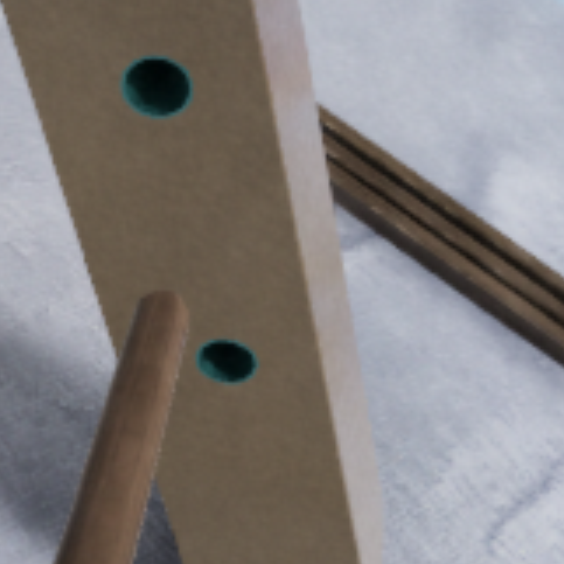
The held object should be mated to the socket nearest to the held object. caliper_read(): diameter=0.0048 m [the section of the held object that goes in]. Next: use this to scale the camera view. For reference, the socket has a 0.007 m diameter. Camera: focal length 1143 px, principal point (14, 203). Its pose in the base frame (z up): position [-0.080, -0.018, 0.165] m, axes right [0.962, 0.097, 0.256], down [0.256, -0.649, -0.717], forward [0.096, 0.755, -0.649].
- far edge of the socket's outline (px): (150, 114)
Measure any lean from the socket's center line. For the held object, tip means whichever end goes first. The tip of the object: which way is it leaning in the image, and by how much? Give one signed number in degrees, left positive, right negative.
-2°
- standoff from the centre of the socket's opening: 34.8 mm
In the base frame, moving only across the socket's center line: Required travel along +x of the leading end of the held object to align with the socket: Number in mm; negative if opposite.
-5.4
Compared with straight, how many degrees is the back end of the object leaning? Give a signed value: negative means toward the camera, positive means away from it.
-3°
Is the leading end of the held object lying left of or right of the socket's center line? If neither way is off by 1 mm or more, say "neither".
right
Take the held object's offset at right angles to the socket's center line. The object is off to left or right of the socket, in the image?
Right
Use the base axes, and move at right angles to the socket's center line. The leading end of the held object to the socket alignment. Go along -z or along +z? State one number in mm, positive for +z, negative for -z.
-2.9
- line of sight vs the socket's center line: 33°
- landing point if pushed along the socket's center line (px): (214, 84)
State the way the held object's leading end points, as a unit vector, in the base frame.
[0.20, 0.98, -0.05]
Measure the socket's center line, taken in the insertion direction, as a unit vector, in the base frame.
[0.16, 0.99, 0.00]
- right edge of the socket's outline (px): (189, 95)
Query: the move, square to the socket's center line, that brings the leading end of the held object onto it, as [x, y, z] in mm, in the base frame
[-5.4, 0.9, -2.9]
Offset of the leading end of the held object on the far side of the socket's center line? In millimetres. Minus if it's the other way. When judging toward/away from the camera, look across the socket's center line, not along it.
-2.1
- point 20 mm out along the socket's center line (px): (123, 199)
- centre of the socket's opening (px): (156, 87)
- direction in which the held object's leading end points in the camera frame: [0.28, -0.55, 0.79]
